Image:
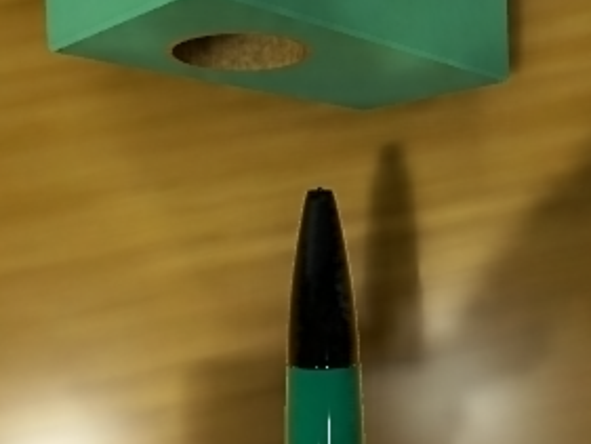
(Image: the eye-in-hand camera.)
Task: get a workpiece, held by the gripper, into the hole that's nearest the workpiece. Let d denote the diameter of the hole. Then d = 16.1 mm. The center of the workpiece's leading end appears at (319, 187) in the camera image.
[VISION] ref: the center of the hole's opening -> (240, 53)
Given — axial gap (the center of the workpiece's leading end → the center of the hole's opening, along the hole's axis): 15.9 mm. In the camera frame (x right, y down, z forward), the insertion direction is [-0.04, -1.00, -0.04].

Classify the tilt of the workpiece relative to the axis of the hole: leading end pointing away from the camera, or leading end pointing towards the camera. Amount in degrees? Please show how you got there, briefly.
Leading end at (319, 187)
20 mm back along its center line: (323, 343)
If it were straight, that would be at (325, 343)
The difference has a component of 0.2 px away from the camera
At about 0.98 px/mm, that's 0.2 / 0.98 = 0.2 mm
Its back end leans asin(0.2 / 20) = 1° that way, so its leading end points towards the camera
=> Towards, 1 deg
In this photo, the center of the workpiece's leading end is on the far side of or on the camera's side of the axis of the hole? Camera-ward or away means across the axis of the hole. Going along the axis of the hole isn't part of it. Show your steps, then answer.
Leading end at (319, 187), hole at (240, 53)
Gap along the axis ≈ 15.9 mm
Pushed straight in, it lands at (315, 61)
Its miss has a component of 8.7 px away from the camera
Scale that way ≈ 2.16 px/mm
Offset = 8.7 / 2.16 = 4.0 mm
=> Far side
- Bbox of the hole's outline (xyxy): [171, 33, 306, 70]
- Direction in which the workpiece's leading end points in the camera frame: [-0.02, -1.00, -0.05]
